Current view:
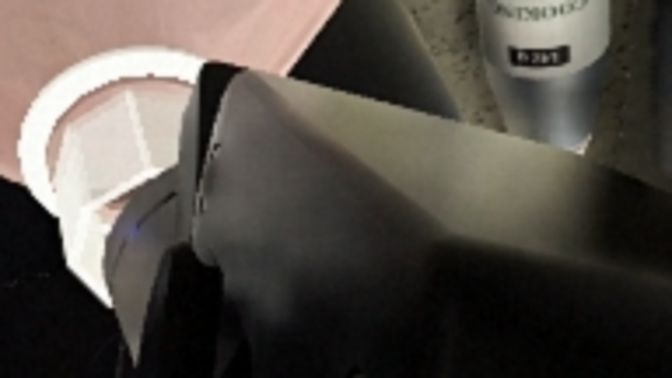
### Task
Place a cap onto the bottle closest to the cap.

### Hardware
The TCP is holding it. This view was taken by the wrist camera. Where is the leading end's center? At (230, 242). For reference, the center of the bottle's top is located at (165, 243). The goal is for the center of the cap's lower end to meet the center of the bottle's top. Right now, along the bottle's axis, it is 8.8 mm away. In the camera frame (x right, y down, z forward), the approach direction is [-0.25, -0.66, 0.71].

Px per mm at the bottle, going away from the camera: 5.7
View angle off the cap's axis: 46 degrees
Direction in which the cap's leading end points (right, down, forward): [-0.34, -0.66, 0.67]
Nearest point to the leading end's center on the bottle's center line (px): (177, 289)
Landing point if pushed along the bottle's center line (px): (215, 197)

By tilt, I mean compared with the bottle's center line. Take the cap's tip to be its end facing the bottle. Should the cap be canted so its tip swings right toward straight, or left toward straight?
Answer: Right

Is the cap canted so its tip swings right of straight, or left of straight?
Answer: Left

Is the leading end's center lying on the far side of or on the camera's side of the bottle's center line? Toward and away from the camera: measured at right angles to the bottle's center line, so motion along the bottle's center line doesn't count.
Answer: Camera's side

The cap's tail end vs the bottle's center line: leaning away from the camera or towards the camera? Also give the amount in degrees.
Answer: Away, 3 degrees
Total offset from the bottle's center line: 9 mm
